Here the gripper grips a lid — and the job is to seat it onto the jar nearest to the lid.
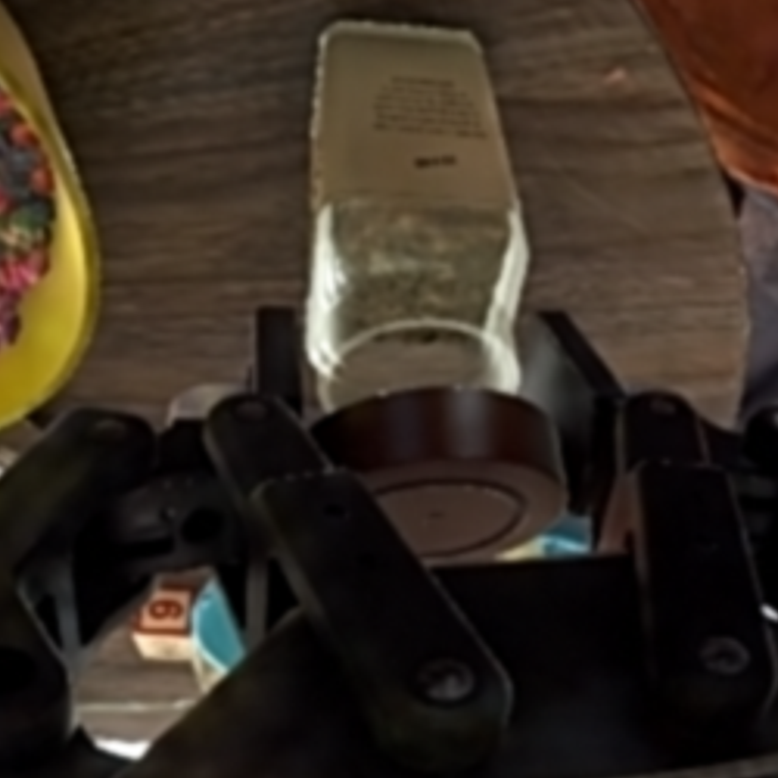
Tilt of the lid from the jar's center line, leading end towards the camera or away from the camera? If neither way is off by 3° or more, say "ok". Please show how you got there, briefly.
If it were straight, the lid would be seen about 56° from end-on
It's seen about 62° from end-on
Its rear end leans 62 - 56 = 6° away from the camera, so its leading end points towards the camera
=> Towards

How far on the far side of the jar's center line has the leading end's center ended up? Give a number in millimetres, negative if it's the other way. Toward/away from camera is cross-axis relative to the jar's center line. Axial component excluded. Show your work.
Leading end at [424, 455], jar at [419, 387]
Gap along the axis ≈ 22.6 mm
Pushed straight on, it lands at [418, 352]
Its miss has a component of 34.6 px towards the camera
Scale that way ≈ 3.41 px/mm
Offset = 34.6 / 3.41 = 10.1 mm
=> -10.1

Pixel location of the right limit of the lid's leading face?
[556, 440]

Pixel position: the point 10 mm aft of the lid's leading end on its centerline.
[429, 509]

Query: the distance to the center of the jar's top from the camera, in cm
18.0 cm

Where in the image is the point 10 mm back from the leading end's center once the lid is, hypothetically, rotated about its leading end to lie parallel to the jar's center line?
[427, 506]
